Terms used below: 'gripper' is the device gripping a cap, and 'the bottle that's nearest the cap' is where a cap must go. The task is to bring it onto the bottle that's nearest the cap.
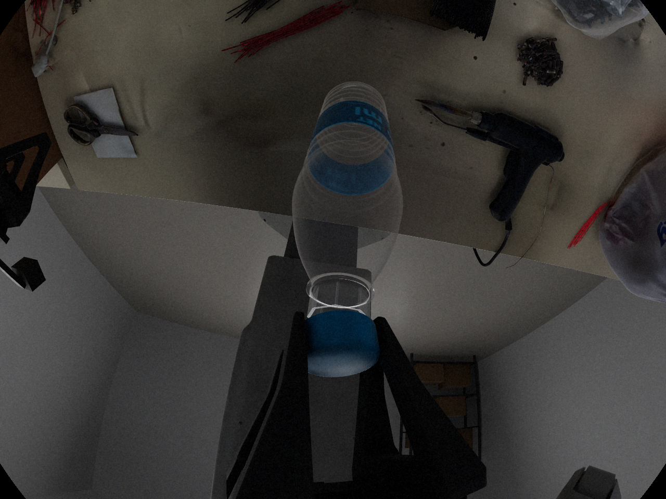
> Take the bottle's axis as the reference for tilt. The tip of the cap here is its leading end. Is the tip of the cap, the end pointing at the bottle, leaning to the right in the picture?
No

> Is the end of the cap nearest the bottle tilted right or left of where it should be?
left

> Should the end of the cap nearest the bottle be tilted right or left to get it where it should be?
right

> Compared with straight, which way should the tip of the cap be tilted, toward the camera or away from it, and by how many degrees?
Toward the camera, 11.4°
